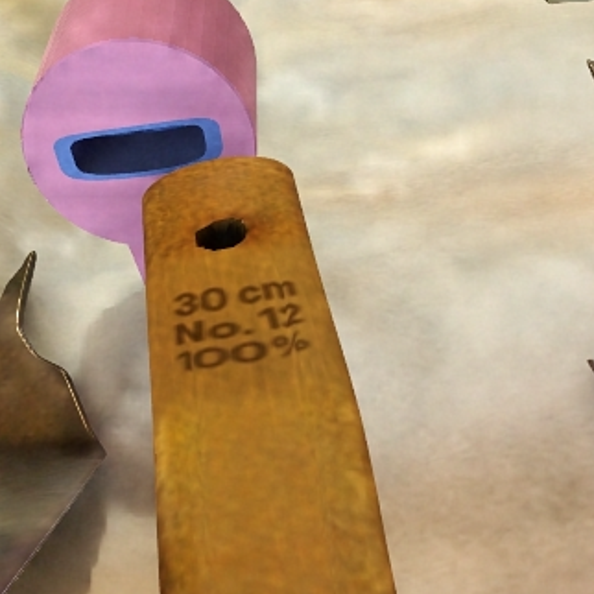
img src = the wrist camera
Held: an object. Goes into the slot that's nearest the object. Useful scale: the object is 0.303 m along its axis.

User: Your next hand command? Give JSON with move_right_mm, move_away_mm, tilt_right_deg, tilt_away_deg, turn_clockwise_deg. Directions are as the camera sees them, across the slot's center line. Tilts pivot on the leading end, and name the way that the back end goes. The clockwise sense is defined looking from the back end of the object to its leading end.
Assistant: {"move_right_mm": -12.5, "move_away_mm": 8.9, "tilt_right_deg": -6, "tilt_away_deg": 3, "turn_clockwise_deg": 0}
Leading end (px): (215, 178)
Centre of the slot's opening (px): (139, 151)
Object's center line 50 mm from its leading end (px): (251, 403)
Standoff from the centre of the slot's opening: 0.020 m
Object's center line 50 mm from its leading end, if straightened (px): (202, 418)
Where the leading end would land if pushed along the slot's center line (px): (219, 114)
